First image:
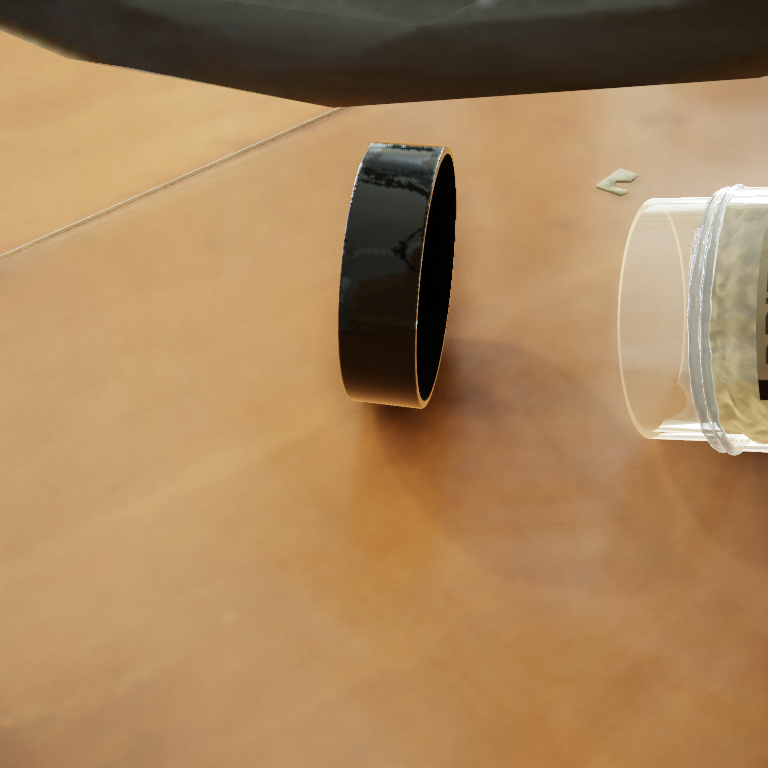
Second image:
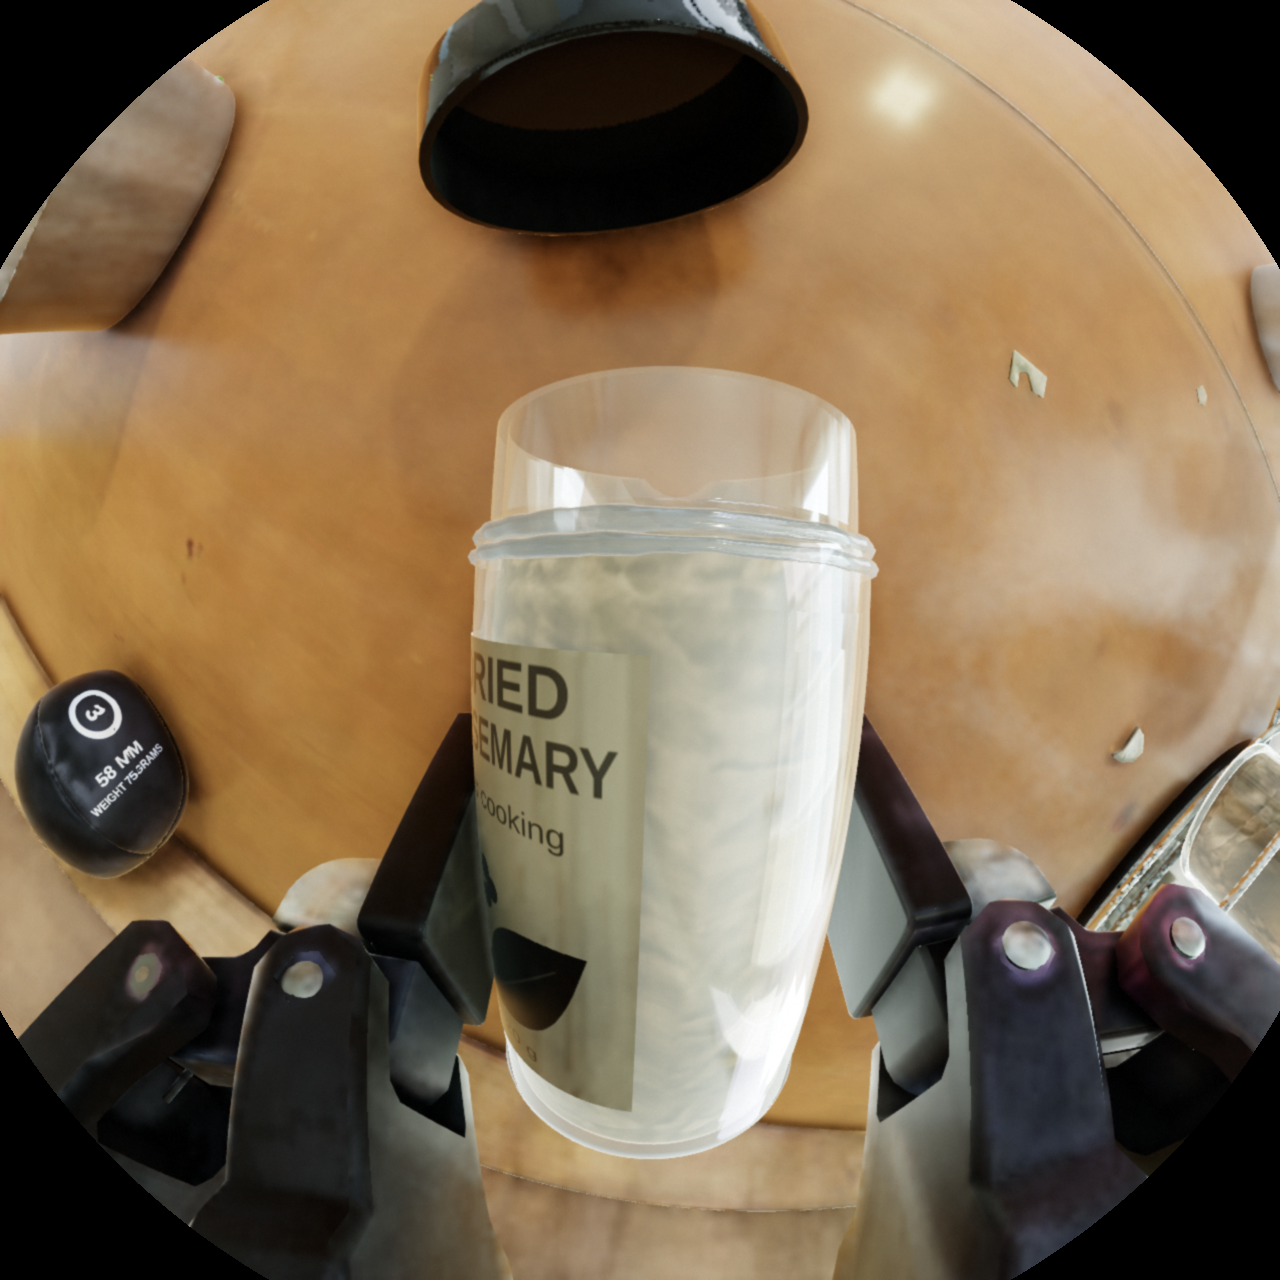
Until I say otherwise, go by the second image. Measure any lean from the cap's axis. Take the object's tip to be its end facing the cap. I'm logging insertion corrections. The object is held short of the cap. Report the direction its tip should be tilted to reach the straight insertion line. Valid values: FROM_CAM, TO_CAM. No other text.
TO_CAM
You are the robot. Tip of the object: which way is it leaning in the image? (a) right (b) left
a
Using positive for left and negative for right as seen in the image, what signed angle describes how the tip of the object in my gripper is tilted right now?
-10°
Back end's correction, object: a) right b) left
a
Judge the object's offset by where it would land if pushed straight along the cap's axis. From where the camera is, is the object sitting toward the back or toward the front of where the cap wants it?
back
